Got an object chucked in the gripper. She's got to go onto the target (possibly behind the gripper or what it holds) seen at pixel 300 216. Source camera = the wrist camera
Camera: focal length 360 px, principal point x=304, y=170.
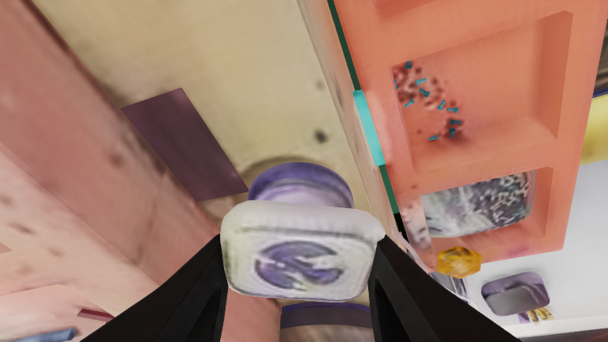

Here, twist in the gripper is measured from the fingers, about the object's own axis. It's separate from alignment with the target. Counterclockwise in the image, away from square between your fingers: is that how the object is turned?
No

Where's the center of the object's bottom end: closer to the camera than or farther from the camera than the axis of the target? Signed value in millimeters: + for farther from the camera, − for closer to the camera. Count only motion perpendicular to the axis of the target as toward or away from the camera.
3.6

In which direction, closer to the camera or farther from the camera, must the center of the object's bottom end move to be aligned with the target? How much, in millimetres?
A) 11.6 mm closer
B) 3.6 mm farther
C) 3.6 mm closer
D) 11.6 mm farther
C

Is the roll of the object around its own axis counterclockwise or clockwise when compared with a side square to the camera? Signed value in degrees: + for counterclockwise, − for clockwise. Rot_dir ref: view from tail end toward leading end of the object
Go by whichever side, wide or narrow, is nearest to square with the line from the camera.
-6

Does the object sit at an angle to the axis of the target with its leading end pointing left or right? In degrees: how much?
0 deg

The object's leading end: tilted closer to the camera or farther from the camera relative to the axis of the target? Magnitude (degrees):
farther, 1 deg
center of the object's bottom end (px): x=300, y=241
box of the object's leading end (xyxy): [229, 193, 384, 278]
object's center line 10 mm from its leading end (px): x=299, y=268
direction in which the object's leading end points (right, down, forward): [0.01, -0.67, 0.74]
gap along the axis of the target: 7.1 mm
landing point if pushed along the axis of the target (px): x=300, y=223
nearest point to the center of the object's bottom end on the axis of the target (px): x=300, y=234
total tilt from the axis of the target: 1 deg
